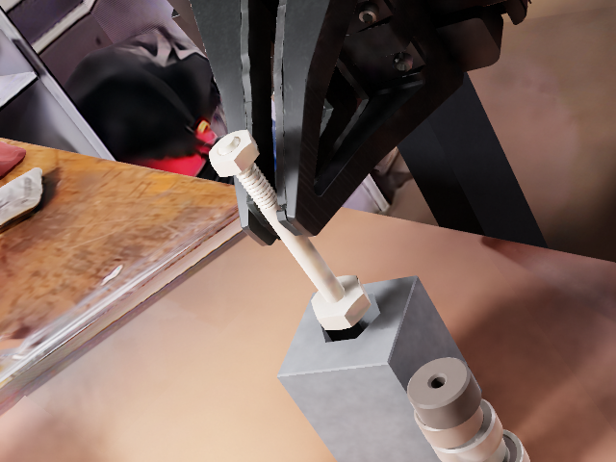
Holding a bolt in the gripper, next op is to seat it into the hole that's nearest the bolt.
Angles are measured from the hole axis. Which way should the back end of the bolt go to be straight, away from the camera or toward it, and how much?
Away from the camera, 6 degrees.
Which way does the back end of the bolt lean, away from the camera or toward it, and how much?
Toward the camera, 6 degrees.
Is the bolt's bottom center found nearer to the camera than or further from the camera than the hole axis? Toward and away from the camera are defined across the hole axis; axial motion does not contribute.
Nearer
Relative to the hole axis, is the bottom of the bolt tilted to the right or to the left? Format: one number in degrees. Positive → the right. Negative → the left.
+3
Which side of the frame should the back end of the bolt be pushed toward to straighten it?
Right
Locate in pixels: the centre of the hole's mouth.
[349, 317]
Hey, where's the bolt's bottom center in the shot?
[345, 309]
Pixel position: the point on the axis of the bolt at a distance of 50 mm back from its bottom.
[257, 185]
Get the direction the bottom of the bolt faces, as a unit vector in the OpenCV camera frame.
[0.47, 0.67, 0.57]
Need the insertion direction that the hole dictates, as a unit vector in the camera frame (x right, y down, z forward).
[0.46, 0.74, 0.49]
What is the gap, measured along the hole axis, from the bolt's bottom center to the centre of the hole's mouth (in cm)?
0.84 cm
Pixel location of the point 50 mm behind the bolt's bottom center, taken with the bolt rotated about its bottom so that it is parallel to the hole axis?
[260, 173]
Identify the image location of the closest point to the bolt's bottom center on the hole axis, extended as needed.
[336, 297]
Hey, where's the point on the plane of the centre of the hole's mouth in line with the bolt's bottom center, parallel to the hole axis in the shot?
[358, 330]
